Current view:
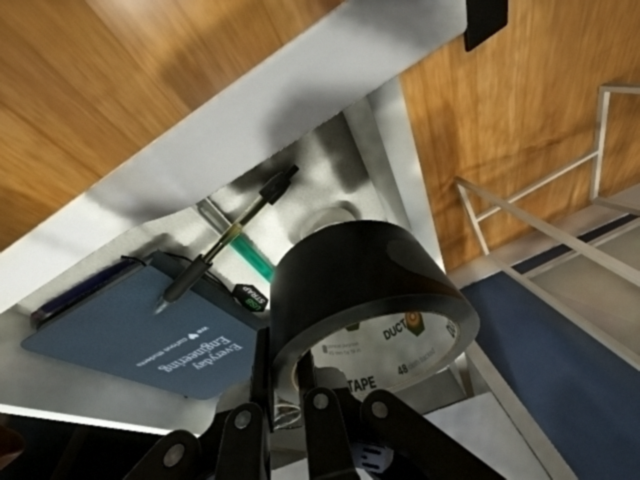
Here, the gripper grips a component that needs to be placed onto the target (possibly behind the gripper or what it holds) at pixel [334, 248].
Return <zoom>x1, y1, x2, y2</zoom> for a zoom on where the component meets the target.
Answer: <zoom>190, 130, 470, 410</zoom>
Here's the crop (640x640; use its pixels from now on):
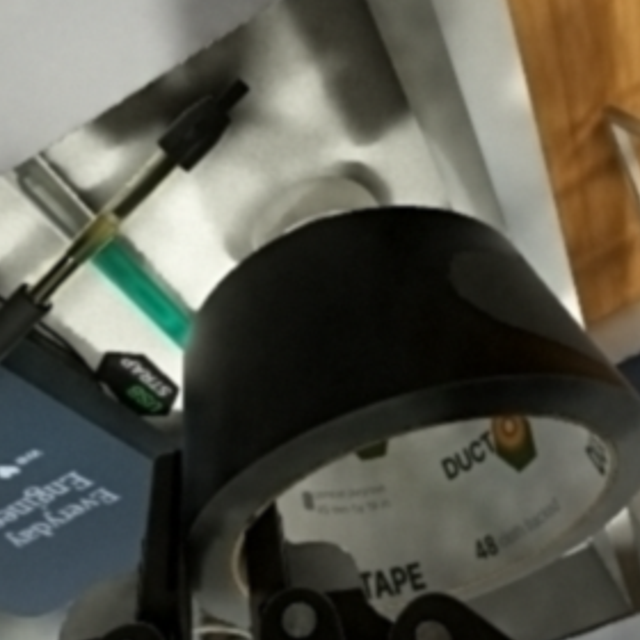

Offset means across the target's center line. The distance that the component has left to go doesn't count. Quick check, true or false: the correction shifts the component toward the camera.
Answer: False
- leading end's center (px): (362,350)
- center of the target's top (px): (331,271)
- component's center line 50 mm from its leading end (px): (428,536)
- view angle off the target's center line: 43°
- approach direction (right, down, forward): [-0.19, -0.61, 0.77]
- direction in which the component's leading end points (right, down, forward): [-0.17, -0.62, 0.77]
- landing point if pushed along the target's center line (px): (331,265)
